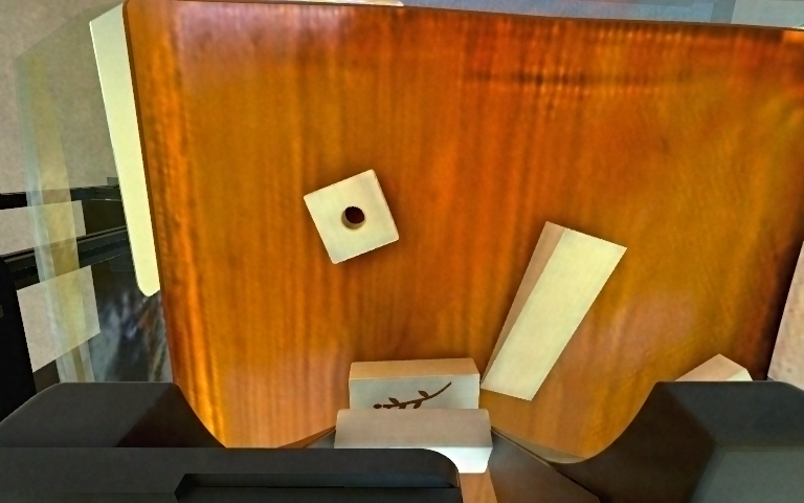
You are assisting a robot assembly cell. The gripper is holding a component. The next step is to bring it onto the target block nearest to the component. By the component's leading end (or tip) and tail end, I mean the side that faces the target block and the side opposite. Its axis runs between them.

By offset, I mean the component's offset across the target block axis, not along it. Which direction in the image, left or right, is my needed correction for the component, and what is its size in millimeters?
Right, 2.0 mm

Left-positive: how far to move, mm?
-2.0 mm

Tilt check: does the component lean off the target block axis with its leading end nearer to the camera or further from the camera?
Nearer

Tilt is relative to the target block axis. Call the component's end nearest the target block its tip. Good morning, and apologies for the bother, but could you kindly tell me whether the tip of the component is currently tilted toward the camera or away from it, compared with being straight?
Toward

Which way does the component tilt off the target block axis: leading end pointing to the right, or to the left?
Right

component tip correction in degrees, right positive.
-6.0

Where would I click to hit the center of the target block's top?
(415, 404)

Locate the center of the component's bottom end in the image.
(412, 423)

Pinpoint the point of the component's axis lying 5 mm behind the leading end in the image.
(412, 435)

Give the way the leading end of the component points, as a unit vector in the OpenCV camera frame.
[0.01, -0.65, 0.76]

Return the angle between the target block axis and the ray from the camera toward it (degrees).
37.4 degrees

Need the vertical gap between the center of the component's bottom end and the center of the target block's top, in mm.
12.3 mm

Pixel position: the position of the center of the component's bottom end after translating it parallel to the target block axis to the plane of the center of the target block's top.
(410, 404)

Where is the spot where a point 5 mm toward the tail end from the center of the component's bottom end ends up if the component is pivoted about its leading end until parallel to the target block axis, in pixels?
(413, 431)
